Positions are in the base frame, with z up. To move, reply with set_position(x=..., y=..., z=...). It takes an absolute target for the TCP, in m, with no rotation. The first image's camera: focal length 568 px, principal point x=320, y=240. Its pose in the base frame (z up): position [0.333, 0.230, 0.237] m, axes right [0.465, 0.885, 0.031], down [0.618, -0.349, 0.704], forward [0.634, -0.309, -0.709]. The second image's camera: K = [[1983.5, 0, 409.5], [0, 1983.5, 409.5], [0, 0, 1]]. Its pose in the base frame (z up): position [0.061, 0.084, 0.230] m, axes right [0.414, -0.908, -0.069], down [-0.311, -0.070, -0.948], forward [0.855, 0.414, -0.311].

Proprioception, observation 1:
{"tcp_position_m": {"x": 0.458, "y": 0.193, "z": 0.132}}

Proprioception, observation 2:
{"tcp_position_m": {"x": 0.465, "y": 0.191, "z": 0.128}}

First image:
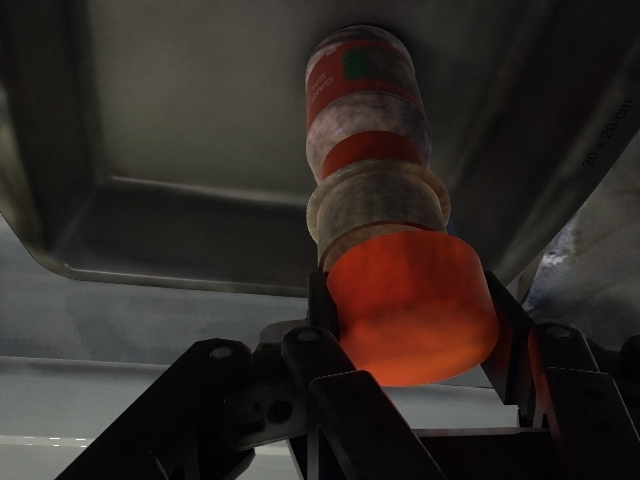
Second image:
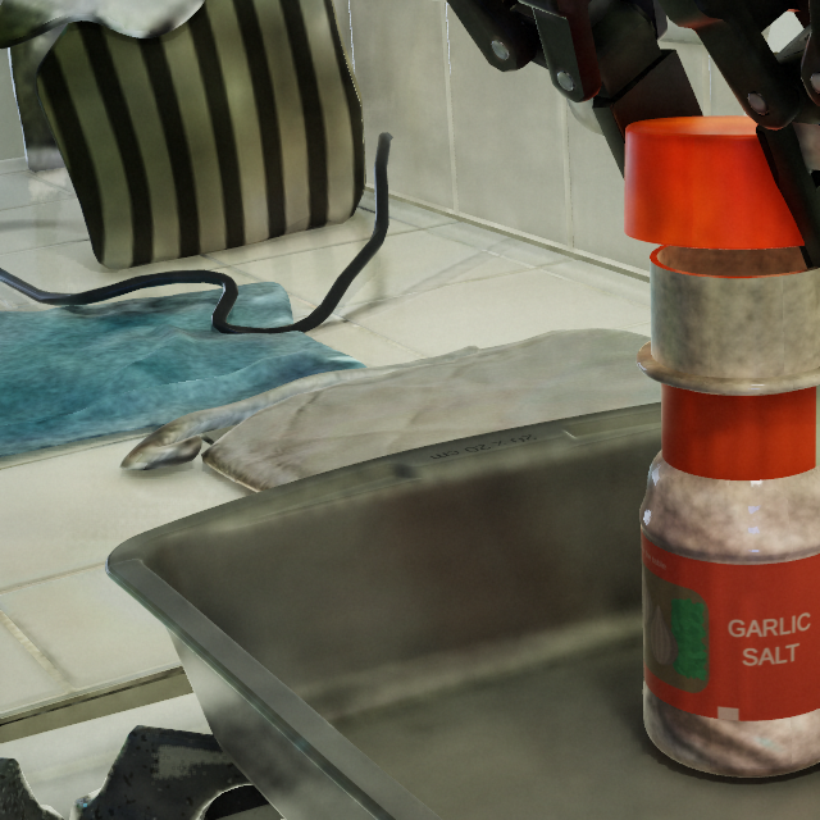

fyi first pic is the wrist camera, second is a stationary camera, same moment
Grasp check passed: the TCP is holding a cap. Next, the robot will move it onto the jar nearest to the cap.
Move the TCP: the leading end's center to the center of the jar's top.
set_position(x=0.462, y=0.187, z=0.125)
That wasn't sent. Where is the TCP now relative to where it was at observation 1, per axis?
{"x": 0.007, "y": -0.002, "z": -0.004}
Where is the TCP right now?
{"x": 0.465, "y": 0.191, "z": 0.128}
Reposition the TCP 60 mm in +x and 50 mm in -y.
set_position(x=0.525, y=0.141, z=0.128)
